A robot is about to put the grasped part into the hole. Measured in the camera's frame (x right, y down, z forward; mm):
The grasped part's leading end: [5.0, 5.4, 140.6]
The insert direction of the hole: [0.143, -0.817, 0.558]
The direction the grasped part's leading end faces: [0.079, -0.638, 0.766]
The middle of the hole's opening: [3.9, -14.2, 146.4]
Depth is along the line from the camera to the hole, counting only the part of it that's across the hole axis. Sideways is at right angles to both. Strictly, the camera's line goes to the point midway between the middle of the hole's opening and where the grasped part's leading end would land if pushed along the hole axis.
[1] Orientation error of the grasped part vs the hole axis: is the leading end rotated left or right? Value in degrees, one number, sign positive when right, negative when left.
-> -2
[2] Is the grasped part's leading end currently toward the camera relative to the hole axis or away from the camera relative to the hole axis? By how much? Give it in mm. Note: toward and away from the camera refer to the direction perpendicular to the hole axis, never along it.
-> Away, 6.0 mm
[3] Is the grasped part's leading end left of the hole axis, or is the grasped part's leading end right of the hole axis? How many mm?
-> Right, 4.3 mm
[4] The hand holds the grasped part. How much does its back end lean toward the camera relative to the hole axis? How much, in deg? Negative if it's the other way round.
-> 16
